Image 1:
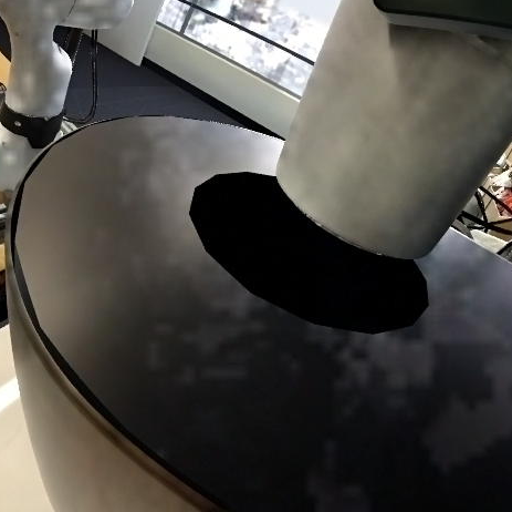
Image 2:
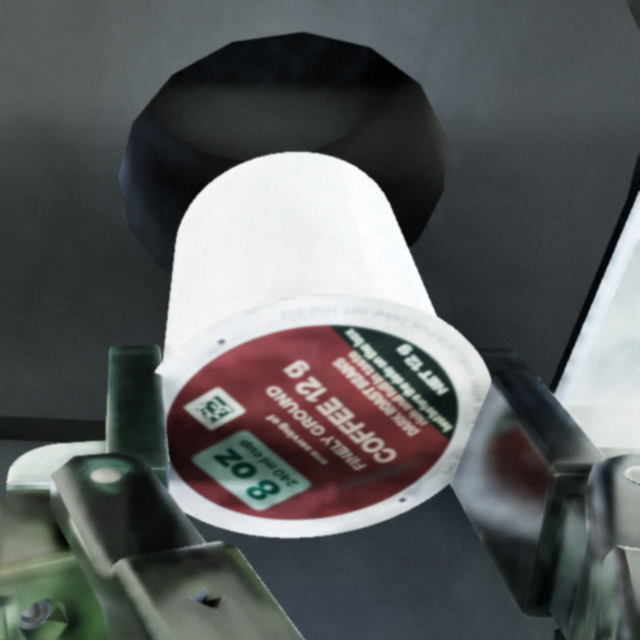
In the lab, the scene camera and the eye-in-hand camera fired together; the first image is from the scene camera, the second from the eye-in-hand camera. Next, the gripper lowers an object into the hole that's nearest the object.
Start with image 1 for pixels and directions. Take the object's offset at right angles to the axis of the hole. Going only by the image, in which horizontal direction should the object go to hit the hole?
Leftward
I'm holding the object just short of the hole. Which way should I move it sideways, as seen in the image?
Left.
